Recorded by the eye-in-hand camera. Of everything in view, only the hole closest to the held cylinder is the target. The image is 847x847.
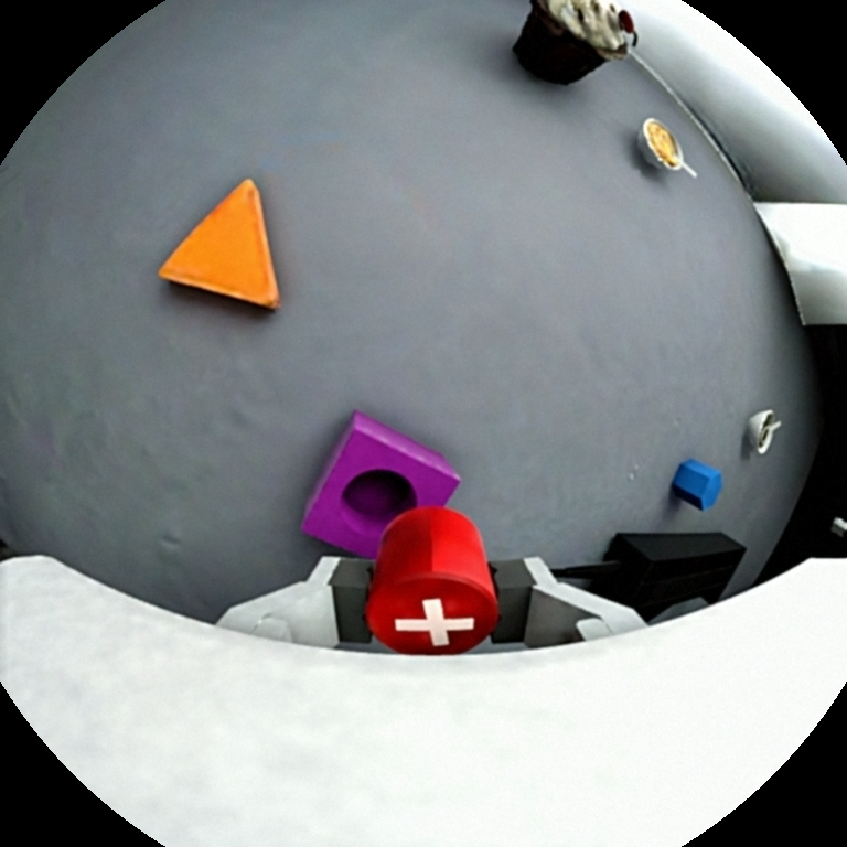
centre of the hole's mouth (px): [378, 505]
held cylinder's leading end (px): [431, 549]
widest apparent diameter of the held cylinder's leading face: 101 px
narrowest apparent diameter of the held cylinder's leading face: 81 px
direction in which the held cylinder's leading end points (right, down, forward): [0.01, -0.25, 0.97]
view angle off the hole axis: 29 deg
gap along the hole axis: 39.0 mm
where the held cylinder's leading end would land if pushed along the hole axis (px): [409, 493]
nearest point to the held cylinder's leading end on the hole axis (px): [390, 564]
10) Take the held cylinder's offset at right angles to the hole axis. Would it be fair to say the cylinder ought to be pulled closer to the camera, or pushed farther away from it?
pushed
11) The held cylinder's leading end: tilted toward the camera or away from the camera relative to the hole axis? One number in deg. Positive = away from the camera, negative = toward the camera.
3
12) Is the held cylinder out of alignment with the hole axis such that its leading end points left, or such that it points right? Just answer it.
right
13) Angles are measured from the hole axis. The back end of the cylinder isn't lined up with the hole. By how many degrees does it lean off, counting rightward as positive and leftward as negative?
-12°
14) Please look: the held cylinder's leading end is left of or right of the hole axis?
right
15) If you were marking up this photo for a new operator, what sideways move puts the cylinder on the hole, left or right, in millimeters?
Left, 13.2 mm
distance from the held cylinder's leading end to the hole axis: 13.3 mm
